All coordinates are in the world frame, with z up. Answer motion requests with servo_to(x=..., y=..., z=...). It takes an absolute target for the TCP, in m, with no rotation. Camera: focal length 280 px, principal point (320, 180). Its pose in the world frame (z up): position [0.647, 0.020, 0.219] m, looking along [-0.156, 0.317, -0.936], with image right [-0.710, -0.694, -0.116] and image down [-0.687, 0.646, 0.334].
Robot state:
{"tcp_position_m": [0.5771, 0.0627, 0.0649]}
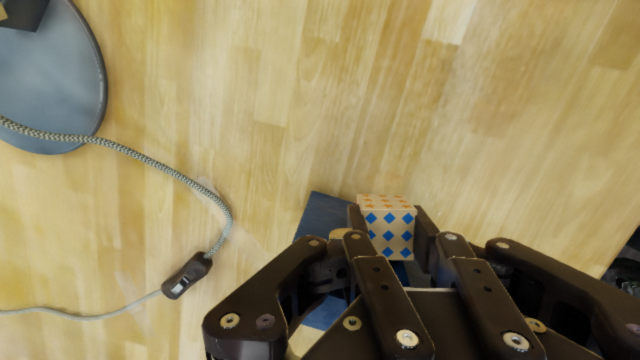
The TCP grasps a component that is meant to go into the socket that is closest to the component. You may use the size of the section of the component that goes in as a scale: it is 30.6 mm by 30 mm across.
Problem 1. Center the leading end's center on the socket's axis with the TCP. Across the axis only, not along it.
servo_to(x=0.5772, y=0.0628, z=0.0712)
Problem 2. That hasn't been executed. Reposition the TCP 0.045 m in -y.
servo_to(x=0.5771, y=0.0177, z=0.0649)
